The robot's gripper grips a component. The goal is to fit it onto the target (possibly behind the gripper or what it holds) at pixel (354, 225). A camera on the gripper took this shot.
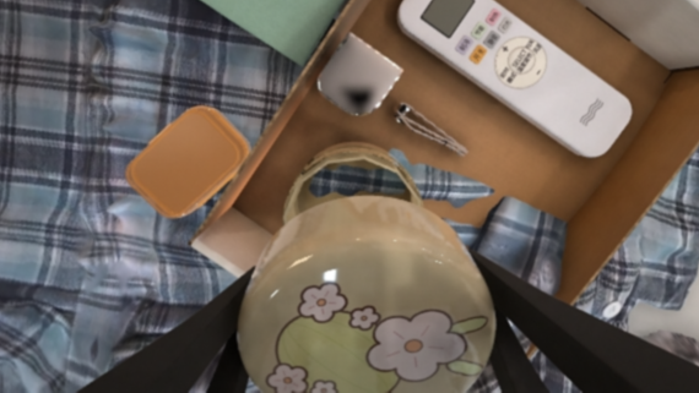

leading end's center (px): (365, 292)
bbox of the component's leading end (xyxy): [254, 195, 473, 370]
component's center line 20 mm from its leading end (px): (369, 355)
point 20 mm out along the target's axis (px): (354, 246)
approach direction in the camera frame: [-0.02, -0.08, 1.00]
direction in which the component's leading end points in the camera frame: [-0.03, -0.29, 0.96]
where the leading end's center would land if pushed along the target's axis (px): (361, 236)
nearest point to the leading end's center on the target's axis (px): (355, 278)
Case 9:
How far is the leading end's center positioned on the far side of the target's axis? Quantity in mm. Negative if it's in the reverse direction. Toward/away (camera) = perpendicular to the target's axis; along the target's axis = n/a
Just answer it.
5.5
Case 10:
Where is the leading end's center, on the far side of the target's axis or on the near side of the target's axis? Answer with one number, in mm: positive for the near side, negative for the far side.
-5.5
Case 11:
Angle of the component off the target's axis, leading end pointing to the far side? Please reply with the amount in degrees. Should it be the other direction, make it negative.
-12
